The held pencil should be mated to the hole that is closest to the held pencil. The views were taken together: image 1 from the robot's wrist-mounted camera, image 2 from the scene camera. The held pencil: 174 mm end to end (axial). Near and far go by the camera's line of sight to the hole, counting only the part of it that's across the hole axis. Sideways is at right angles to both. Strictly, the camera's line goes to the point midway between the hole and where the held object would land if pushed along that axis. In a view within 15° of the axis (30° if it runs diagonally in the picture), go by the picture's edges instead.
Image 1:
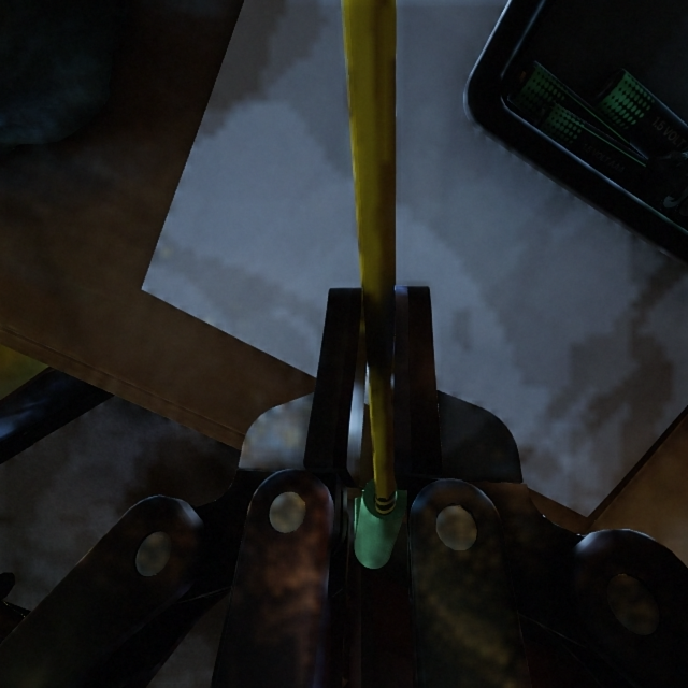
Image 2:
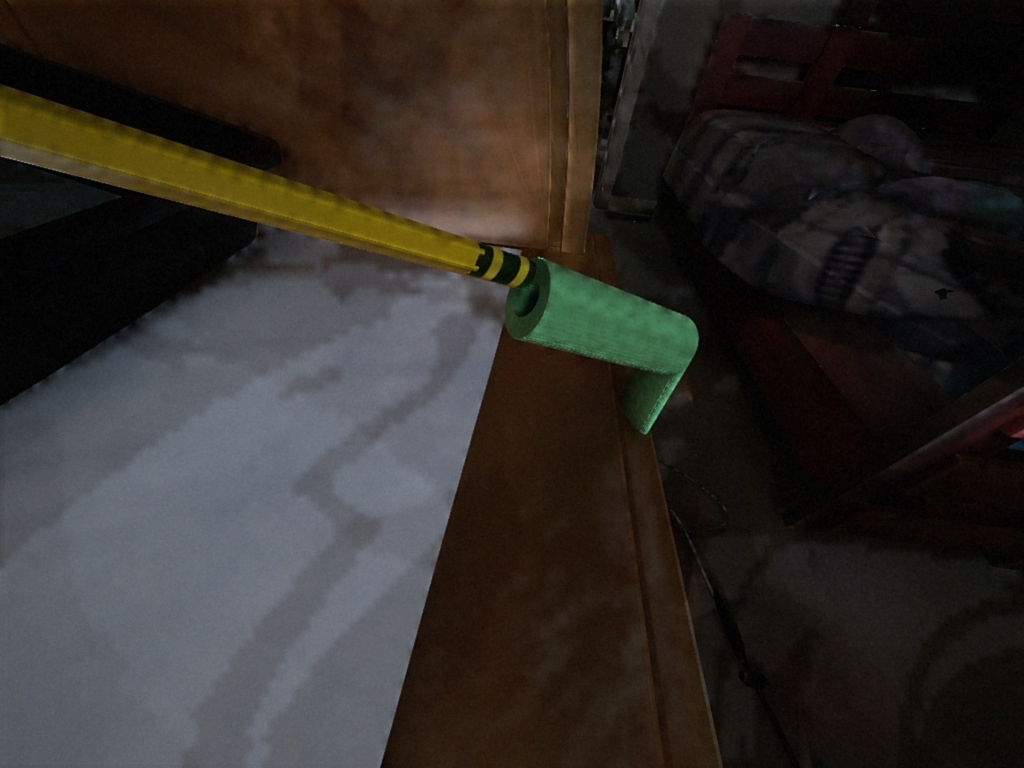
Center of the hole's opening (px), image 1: (385, 497)
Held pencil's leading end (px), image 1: (386, 508)
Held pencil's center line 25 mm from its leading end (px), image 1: (385, 474)
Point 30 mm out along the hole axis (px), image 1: (395, 456)
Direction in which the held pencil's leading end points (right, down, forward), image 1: [0.09, 0.78, 0.62]
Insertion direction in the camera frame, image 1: [-0.05, 0.77, 0.63]
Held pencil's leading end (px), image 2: (529, 275)
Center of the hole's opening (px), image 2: (525, 298)
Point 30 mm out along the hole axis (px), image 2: (391, 255)
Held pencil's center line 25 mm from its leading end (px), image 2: (418, 242)
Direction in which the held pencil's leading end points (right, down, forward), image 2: [0.80, 0.04, 0.60]
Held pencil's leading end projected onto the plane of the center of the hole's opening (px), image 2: (536, 277)
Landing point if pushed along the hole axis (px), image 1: (385, 510)

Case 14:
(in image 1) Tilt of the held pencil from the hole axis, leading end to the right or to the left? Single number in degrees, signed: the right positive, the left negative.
7.7

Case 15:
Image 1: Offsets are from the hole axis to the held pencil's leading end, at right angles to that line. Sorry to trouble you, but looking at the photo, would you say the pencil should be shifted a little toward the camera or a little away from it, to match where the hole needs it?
away

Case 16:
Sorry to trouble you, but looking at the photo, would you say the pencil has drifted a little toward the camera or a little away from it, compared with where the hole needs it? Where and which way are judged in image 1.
toward
